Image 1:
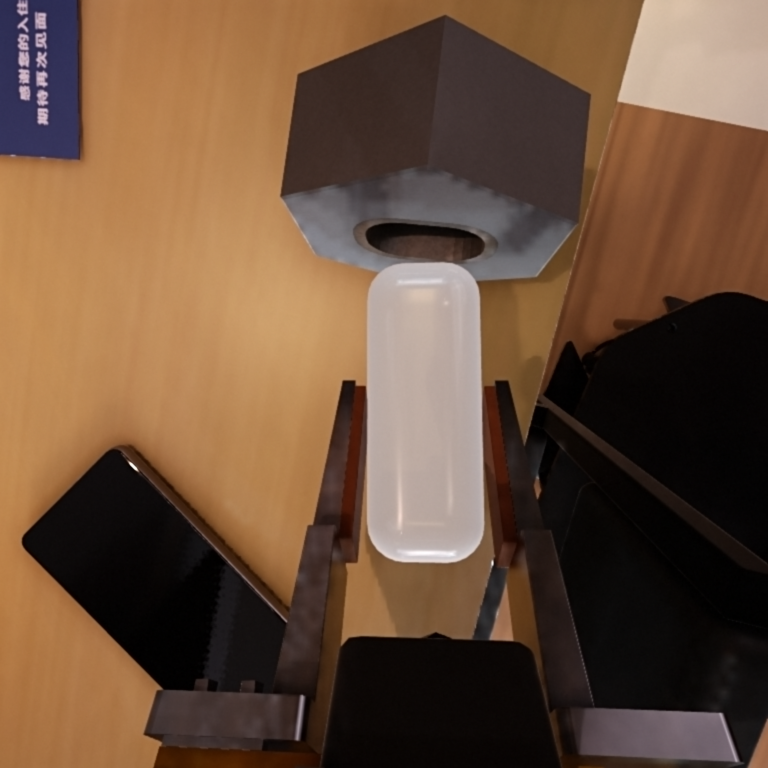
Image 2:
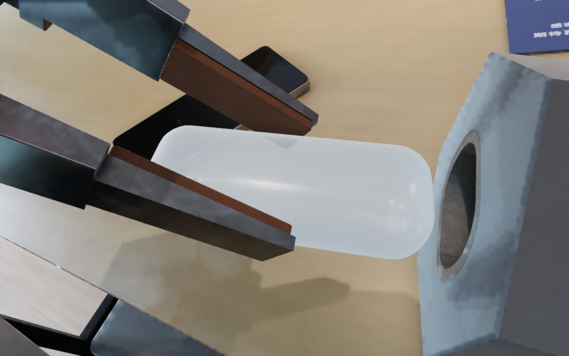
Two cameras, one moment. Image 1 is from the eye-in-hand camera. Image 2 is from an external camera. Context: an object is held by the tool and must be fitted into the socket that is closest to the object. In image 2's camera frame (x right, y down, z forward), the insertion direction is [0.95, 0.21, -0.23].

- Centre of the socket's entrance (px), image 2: [456, 204]
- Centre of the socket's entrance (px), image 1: [424, 243]

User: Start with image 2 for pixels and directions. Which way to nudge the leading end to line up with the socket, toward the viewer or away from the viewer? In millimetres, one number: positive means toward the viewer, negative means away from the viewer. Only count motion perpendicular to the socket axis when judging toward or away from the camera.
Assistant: 3

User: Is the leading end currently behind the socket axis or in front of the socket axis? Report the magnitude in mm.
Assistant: 3 mm behind
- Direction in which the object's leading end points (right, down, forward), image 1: [0.00, -1.00, 0.09]
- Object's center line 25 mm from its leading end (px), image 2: [344, 195]
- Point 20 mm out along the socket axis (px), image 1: [416, 307]
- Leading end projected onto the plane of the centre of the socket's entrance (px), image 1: [425, 247]
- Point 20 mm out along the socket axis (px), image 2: [384, 189]
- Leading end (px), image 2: [430, 205]

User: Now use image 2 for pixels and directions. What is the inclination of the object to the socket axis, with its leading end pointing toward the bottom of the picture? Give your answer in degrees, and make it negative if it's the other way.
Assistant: -6

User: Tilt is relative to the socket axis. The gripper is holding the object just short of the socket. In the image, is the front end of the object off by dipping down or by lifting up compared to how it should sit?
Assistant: up

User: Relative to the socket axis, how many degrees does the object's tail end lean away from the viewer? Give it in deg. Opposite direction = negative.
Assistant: -4

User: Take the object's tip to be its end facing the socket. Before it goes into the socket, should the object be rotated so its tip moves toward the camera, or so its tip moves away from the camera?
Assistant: It should be rotated so its tip moves toward the camera.
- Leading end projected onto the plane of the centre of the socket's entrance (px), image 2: [452, 210]
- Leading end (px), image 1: [422, 266]
